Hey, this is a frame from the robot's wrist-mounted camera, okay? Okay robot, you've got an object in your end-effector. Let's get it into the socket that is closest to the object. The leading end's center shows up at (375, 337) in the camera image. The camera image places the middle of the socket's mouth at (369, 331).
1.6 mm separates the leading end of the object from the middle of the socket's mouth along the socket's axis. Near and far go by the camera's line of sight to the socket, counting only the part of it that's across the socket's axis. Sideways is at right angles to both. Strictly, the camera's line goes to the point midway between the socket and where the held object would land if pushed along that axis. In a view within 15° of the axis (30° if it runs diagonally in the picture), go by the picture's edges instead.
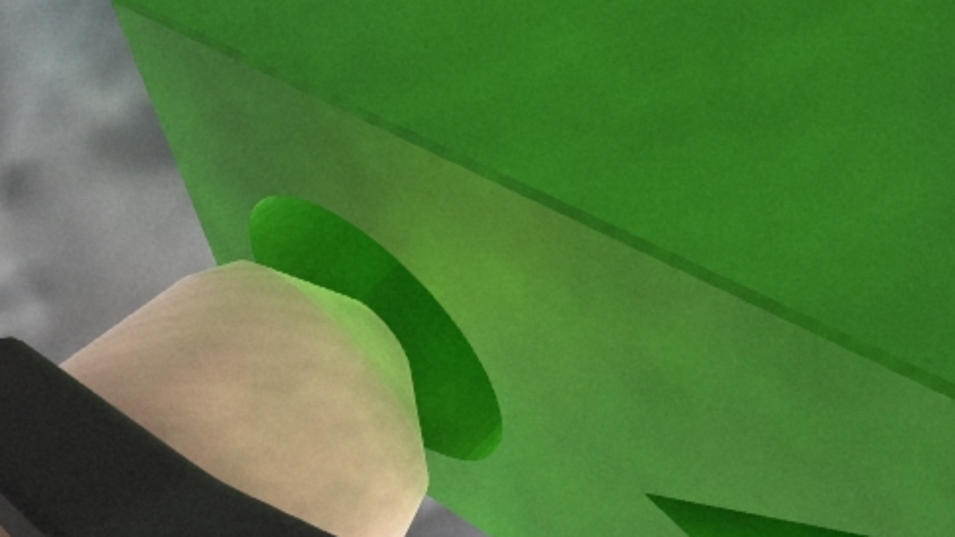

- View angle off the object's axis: 71 degrees
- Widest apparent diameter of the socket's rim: 343 px
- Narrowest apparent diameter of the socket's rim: 128 px
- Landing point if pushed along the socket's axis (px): (386, 326)
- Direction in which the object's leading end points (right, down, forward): [0.73, -0.56, 0.40]

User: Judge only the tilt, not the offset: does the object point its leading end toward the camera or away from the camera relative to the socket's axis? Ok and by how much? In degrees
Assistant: Toward, 3 degrees

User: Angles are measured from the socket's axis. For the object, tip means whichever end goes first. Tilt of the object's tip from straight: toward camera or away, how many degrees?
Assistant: Toward, 3°

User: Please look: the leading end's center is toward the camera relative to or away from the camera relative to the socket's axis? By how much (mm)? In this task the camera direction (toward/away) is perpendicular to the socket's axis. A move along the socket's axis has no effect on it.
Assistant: Toward, 3.8 mm

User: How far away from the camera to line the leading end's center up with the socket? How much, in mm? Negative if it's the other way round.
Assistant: 3.8
